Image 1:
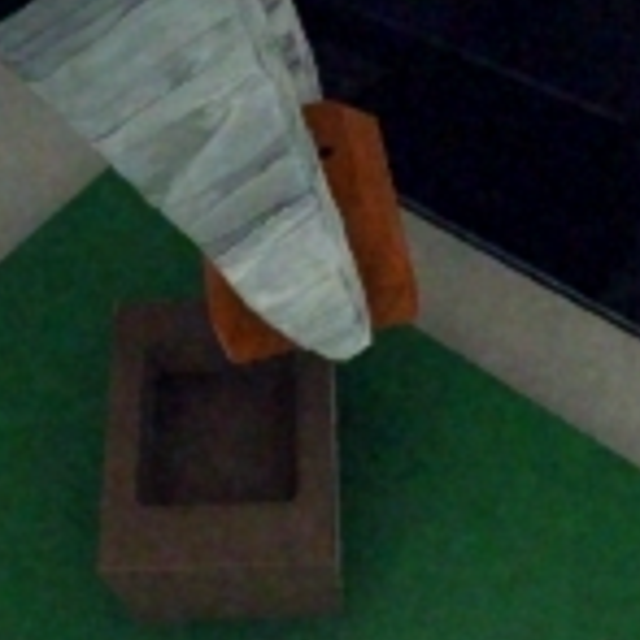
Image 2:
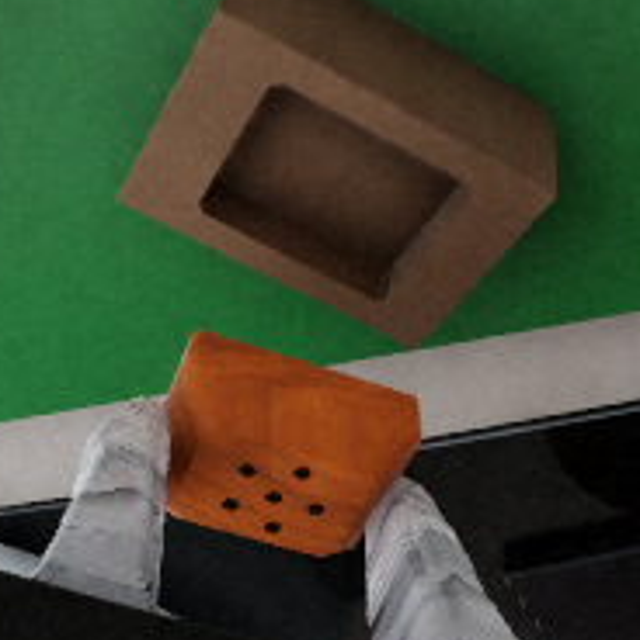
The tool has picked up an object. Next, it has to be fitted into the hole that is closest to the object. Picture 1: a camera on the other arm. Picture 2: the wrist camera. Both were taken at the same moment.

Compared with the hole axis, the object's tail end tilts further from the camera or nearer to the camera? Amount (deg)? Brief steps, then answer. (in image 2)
If it were straight, the object would be seen about 50° from end-on
It's seen about 43° from end-on
Its tail end leans 50 - 43 = 7° nearer to the camera, so its leading end points further from the camera
=> Nearer, 7°

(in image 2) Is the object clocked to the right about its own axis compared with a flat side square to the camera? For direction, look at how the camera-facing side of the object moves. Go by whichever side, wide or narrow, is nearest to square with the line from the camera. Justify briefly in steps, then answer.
Across its leading end, its midline runs from (170, 392) to (382, 455)
Square to the camera, that would run from (165, 417) to (391, 432)
So it's rolled about 17° to the right
=> Yes

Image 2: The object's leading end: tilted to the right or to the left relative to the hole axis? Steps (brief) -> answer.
Leading end at (278, 425)
10 mm back along its center line: (276, 461)
If it were straight, that would be at (268, 465)
The difference has a component of 6.5 px to the right
At about 5.47 px/mm, that's 6.5 / 5.47 = 1.2 mm
Its tail end leans asin(1.2 / 10) = 7° that way, so its leading end points to the left
=> Left

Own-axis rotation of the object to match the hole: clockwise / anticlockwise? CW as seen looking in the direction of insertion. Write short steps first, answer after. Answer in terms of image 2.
Across its leading end, its midline runs from (170, 392) to (382, 455)
Matched to the hole, that would run from (174, 382) to (376, 464)
So it's rolled about 7° anticlockwise
=> Clockwise

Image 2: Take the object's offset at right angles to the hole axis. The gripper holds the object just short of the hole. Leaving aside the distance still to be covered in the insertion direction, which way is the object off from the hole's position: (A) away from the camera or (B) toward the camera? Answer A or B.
A

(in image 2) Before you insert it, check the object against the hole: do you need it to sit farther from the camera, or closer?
Closer
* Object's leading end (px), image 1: (311, 264)
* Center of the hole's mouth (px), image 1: (218, 419)
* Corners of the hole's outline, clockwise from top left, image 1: (143, 342), (296, 339), (298, 502), (134, 507)
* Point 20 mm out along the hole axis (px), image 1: (200, 363)
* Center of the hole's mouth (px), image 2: (331, 199)
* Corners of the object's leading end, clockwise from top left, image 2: (197, 323), (420, 392), (348, 511), (145, 454)
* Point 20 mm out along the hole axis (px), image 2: (315, 263)
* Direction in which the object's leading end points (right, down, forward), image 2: [0.00, -0.63, 0.78]
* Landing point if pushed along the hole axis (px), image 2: (310, 295)
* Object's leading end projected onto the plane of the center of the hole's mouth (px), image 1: (325, 386)

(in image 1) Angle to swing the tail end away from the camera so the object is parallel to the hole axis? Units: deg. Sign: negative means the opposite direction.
-6

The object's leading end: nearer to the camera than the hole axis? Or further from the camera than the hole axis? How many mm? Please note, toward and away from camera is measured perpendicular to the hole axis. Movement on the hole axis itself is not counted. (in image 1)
Further, 4.0 mm

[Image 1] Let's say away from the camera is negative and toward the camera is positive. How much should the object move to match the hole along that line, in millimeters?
+4.0 mm
